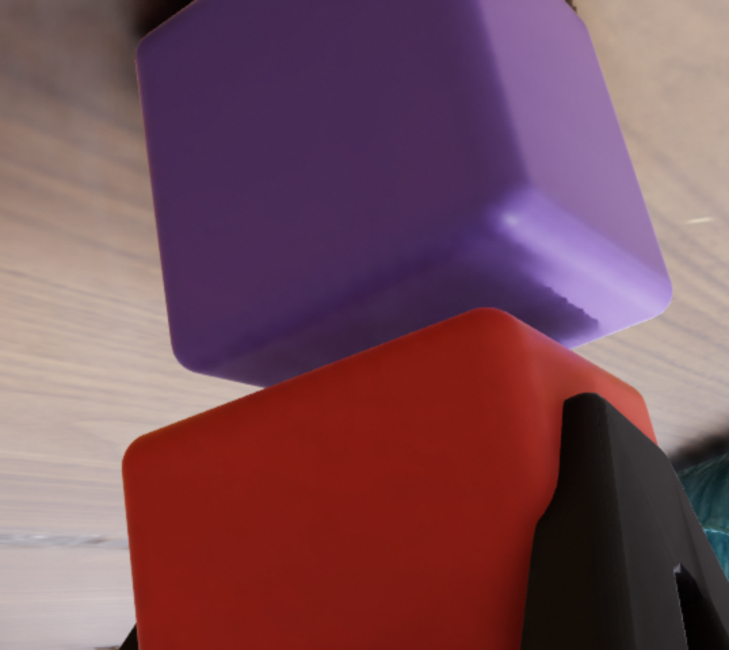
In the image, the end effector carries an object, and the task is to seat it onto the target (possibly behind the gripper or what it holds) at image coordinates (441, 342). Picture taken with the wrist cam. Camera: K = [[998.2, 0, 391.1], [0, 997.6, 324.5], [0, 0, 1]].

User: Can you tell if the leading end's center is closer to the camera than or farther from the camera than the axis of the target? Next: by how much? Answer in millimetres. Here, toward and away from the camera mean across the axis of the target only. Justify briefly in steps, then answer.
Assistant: Leading end at x=397, y=407, target at x=441, y=342
Gap along the axis ≈ 6.3 mm
Pushed straight on, it lands at x=386, y=351
Its miss has a component of 3.4 px closer to the camera
Scale that way ≈ 3.12 px/mm
Offset = 3.4 / 3.12 = 1.1 mm
Answer: 1.1 mm closer
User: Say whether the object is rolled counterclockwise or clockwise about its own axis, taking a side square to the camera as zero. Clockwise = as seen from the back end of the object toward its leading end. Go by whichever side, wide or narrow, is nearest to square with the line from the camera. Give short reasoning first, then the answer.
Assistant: Across its leading end, its midline runs from x=243, y=460 to x=579, y=343
Square to the camera, that would run from x=205, y=445 to x=589, y=368
So it's rolled about 26° counterclockwise
Answer: counterclockwise
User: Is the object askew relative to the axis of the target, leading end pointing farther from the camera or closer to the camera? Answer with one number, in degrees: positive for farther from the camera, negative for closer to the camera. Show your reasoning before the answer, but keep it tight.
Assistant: If it were straight, the object would be seen about 74° from end-on
It's seen about 74° from end-on
Its back end leans 74 - 74 = 0°
Answer: 0
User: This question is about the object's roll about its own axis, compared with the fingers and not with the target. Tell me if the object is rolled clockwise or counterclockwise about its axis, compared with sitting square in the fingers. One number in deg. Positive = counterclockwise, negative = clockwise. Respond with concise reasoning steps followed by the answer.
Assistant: Across its leading end, its midline runs from x=243, y=460 to x=579, y=343
Square in the fingers, that would run from x=256, y=462 to x=570, y=339
So it's rolled about 7° clockwise
Answer: -7
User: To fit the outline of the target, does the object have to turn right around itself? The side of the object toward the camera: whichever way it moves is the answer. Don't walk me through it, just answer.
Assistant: no
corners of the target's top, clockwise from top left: x=170, y=376, x=521, y=210, x=680, y=313, x=393, y=423
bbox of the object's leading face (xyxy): [110, 290, 639, 477]
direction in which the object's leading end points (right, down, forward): [-0.19, -0.92, 0.35]
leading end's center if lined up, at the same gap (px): x=454, y=397
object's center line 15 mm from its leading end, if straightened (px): x=428, y=550
